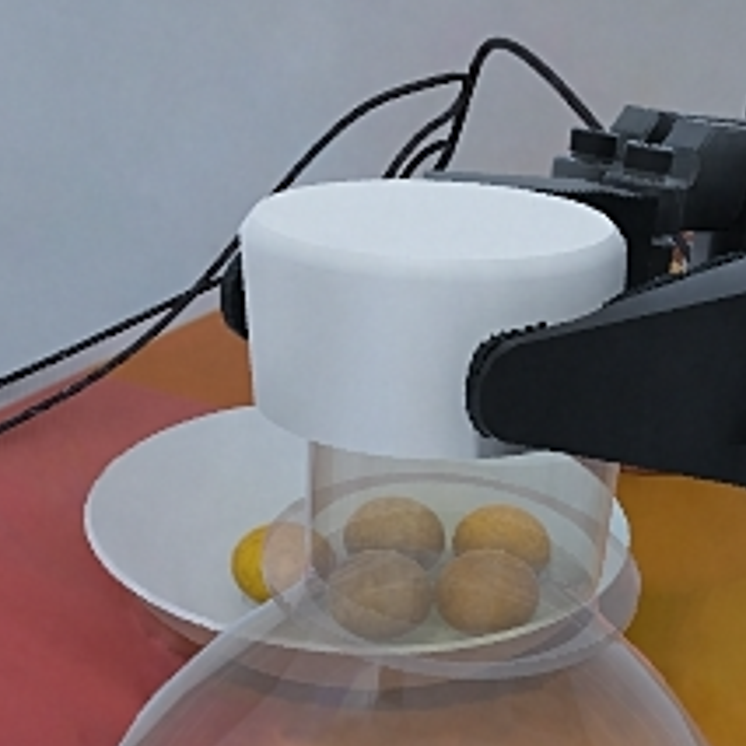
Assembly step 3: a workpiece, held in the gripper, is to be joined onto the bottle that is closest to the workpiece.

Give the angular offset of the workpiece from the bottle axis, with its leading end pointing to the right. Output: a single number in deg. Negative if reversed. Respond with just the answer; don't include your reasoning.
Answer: 5.1

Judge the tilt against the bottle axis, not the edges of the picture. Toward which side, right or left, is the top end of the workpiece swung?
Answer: left

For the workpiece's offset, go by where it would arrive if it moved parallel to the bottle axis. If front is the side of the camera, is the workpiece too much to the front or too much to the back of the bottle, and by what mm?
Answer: Too much to the front, 1 mm.

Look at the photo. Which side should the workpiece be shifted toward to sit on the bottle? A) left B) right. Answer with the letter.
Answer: B

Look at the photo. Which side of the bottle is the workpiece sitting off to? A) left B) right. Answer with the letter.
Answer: A

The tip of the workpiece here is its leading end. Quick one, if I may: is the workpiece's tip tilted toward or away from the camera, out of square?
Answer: Toward

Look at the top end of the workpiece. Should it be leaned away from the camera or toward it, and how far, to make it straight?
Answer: Toward the camera, 4.6 degrees
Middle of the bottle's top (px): [456, 549]
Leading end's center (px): [439, 394]
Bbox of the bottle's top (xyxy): [261, 464, 640, 652]
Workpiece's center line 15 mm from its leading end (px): [437, 221]
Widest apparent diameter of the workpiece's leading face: 363 px
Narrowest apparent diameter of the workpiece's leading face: 117 px
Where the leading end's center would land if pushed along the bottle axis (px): [427, 553]
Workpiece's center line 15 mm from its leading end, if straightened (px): [452, 226]
